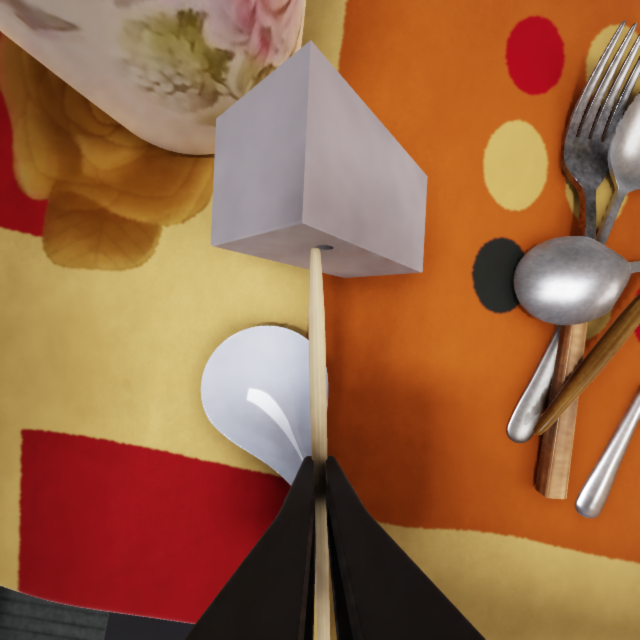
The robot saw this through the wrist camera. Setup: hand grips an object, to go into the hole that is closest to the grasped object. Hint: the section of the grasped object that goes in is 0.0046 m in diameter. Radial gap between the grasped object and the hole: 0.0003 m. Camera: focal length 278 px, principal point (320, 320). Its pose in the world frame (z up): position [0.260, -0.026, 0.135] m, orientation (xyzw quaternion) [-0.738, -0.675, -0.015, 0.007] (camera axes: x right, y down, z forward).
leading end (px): (315, 248)
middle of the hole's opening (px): (324, 247)
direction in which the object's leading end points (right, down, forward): [-0.02, -0.96, -0.27]
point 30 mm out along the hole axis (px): (319, 354)
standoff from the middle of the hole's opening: 1 mm
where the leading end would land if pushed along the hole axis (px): (315, 245)
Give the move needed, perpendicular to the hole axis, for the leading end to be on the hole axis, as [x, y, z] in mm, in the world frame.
[0.4, 2.6, -2.1]
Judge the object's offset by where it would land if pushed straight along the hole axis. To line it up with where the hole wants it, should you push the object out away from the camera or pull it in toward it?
Push out
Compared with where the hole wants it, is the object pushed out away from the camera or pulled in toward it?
Pulled in
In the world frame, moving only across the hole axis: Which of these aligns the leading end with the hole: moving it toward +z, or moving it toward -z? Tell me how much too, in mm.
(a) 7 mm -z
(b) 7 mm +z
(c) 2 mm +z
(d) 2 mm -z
d
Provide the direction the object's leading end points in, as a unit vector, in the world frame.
[-0.96, 0.06, 0.26]
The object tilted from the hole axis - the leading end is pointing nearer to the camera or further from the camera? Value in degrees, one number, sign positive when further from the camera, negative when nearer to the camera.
-15
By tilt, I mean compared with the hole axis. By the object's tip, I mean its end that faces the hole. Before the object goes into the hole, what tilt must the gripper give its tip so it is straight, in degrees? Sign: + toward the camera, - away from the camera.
-15°
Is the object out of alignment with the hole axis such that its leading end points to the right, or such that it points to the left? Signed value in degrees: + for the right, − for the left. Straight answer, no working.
-4
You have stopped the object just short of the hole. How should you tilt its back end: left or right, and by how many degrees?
Left, 4°
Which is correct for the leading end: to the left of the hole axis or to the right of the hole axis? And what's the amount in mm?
3 mm left
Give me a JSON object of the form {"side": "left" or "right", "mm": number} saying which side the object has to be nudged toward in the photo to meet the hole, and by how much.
{"side": "right", "mm": 3}
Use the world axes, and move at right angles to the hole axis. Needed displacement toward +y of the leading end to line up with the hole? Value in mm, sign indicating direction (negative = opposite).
3
